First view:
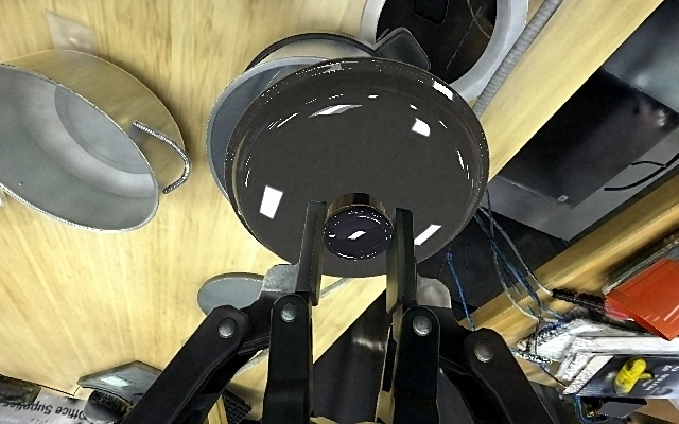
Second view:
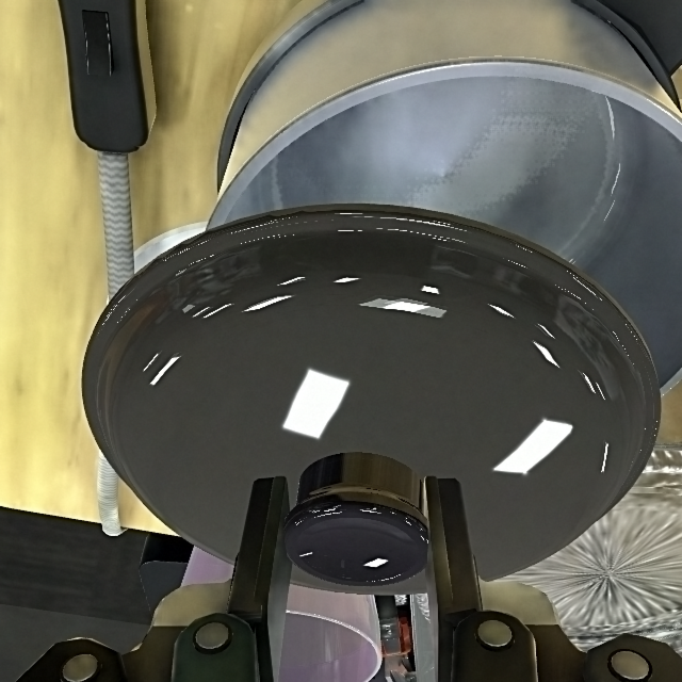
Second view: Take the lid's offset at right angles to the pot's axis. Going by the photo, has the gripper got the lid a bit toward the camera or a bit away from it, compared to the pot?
A bit away from the camera, 7.3 mm.

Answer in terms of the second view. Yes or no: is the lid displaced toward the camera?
No

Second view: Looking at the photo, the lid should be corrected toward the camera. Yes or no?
Yes

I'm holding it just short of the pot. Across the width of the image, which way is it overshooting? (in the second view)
To the left.

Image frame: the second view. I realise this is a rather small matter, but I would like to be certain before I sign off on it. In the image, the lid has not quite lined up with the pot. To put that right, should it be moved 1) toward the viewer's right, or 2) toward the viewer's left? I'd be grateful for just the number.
1

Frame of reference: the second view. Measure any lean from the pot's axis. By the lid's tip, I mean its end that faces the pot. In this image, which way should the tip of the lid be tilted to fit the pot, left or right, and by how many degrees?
Left, 4 degrees

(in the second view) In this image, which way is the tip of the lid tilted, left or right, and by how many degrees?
Right, 4 degrees

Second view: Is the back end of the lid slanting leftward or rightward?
It slants leftward.
